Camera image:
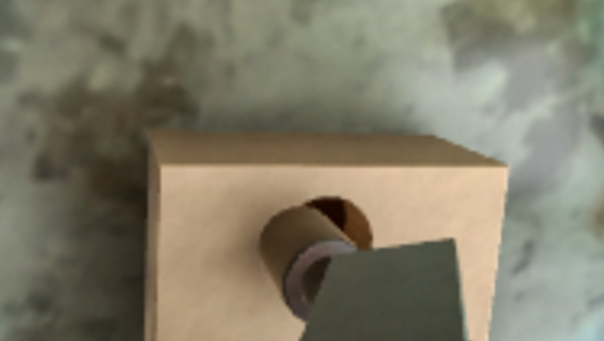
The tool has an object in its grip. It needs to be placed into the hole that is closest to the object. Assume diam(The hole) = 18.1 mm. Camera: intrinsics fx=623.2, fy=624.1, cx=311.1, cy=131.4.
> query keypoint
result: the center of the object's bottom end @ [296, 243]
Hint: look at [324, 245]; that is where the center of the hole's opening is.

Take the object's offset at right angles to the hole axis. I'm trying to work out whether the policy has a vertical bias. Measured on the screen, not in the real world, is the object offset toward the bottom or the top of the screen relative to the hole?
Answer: Top
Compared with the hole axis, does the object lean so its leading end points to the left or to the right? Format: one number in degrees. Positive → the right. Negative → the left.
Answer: -1
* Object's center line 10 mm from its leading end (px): [313, 265]
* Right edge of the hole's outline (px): [372, 240]
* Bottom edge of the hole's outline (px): [324, 293]
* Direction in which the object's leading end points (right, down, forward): [-0.29, -0.17, 0.94]
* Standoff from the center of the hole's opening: 0 mm
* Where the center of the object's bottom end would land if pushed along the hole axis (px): [296, 243]
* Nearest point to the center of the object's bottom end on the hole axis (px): [325, 246]
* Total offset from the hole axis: 5 mm
